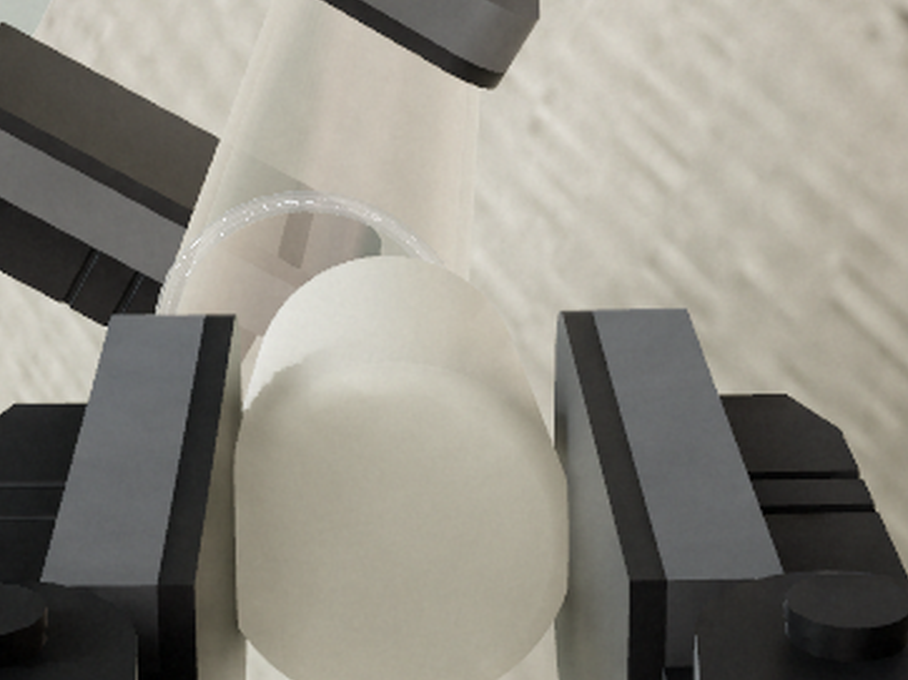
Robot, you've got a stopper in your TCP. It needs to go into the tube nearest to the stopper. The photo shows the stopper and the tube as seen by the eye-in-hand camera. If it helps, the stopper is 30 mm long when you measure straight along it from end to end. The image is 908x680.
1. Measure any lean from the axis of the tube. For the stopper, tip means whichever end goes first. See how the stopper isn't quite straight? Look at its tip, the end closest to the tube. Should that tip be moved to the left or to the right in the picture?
Right

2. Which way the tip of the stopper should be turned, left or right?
It should be turned to the right.

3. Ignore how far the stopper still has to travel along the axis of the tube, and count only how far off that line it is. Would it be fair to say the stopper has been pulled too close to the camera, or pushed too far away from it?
pulled

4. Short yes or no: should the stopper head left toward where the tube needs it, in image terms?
Yes

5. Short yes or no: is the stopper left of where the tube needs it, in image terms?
No

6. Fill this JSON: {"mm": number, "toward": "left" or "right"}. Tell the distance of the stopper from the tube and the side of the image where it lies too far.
{"mm": 5.2, "toward": "right"}

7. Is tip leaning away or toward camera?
away

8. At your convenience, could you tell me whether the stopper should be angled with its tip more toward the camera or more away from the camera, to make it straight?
Toward

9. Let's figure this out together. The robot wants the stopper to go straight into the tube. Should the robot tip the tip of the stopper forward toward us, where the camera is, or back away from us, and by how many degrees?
Forward toward us, 3 degrees.
